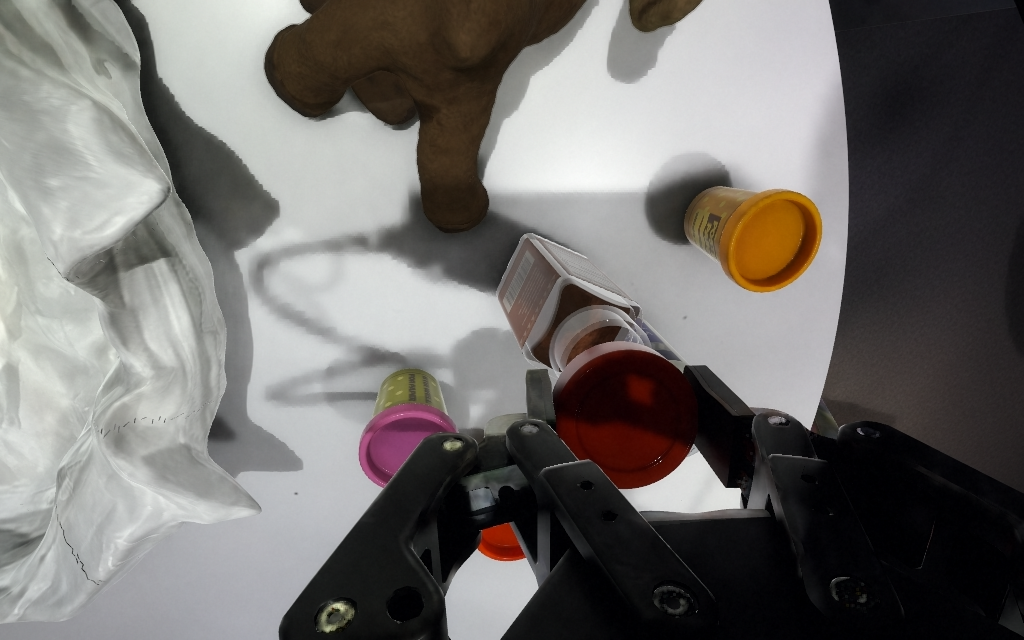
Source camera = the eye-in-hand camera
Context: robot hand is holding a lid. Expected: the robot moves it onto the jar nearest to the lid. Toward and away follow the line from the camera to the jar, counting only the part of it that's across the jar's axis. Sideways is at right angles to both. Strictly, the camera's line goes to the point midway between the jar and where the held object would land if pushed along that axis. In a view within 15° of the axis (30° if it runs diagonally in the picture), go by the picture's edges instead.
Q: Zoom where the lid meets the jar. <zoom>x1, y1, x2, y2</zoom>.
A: <zoom>480, 270, 720, 510</zoom>
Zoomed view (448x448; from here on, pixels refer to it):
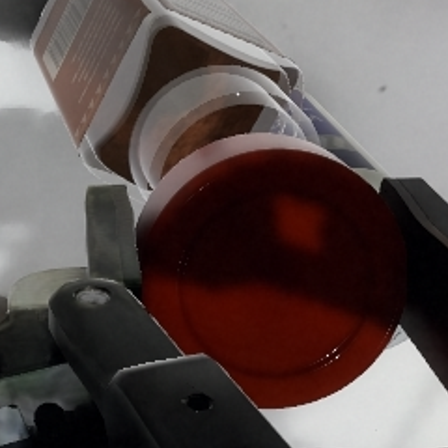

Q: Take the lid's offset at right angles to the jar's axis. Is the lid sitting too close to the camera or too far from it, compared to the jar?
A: Too close

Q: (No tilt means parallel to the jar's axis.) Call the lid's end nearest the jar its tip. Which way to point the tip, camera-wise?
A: Toward the camera.

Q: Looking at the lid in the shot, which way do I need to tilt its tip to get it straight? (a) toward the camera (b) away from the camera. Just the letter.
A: a
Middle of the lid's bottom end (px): [256, 257]
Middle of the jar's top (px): [236, 176]
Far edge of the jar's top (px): [278, 236]
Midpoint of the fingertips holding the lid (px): [249, 224]
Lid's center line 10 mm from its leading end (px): [270, 276]
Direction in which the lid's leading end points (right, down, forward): [-0.01, -0.14, 0.99]
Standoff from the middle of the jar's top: 32.3 mm
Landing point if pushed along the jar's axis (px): [198, 170]
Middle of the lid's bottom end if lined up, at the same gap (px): [300, 263]
